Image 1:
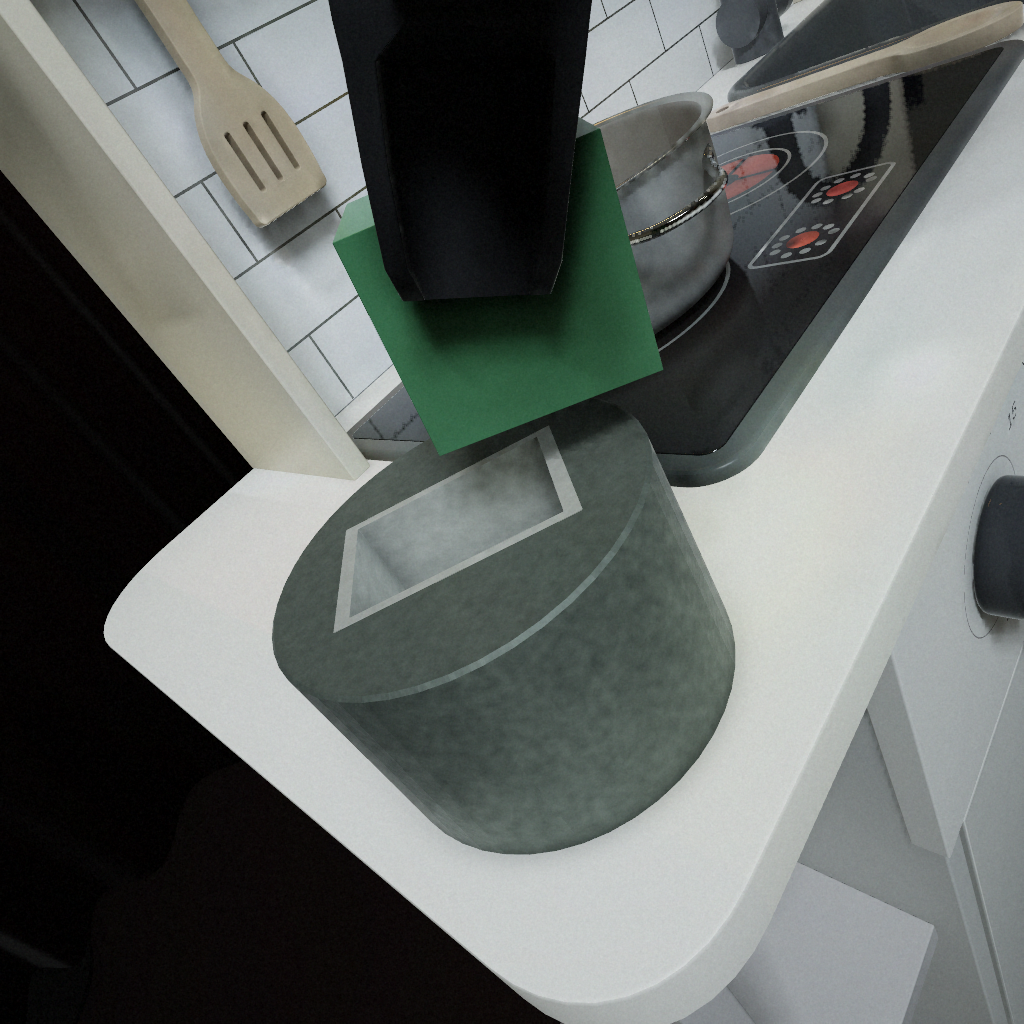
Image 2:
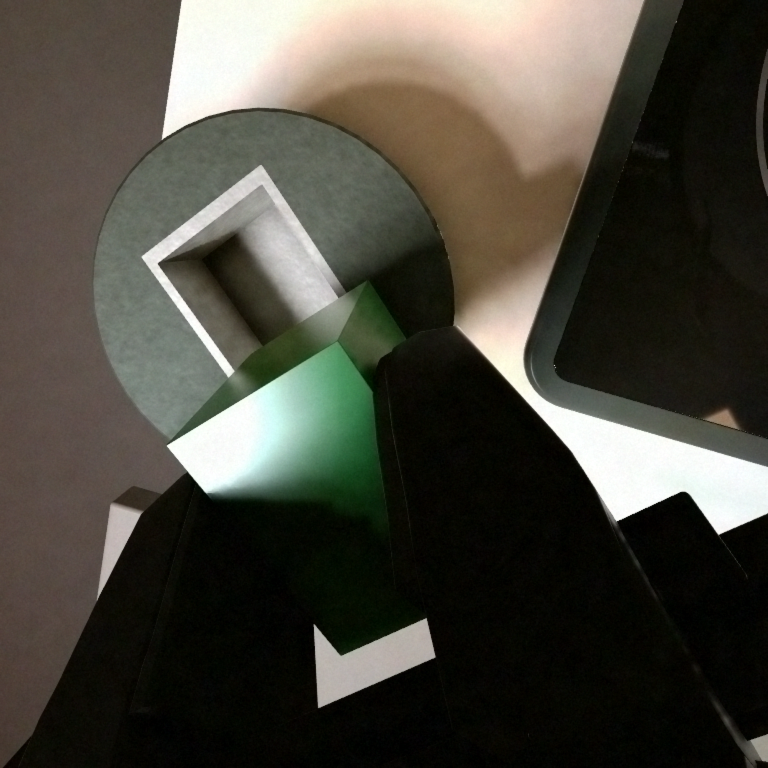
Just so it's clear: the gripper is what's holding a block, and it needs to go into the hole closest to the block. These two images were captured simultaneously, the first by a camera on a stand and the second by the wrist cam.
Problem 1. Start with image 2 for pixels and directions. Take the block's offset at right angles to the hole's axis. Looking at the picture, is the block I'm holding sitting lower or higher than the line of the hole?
lower
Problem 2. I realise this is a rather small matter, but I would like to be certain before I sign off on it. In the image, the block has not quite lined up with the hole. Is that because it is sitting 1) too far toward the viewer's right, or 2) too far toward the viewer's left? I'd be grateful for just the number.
1
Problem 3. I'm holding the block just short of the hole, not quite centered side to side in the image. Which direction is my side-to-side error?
Rightward.
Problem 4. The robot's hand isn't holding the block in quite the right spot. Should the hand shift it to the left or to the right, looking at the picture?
It should shift it to the left.
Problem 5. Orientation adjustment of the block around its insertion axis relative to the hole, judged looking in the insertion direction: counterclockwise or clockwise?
counterclockwise
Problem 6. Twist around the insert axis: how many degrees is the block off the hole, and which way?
2°, clockwise
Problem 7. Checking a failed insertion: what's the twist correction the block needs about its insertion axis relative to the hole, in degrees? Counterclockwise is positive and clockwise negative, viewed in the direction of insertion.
2°
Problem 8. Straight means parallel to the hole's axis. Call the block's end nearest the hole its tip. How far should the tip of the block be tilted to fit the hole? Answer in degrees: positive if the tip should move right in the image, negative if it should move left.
+2°
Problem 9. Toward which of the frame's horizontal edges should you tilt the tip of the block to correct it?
Toward the bottom edge
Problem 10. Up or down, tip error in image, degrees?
Up 6°
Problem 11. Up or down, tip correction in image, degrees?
Down 6°
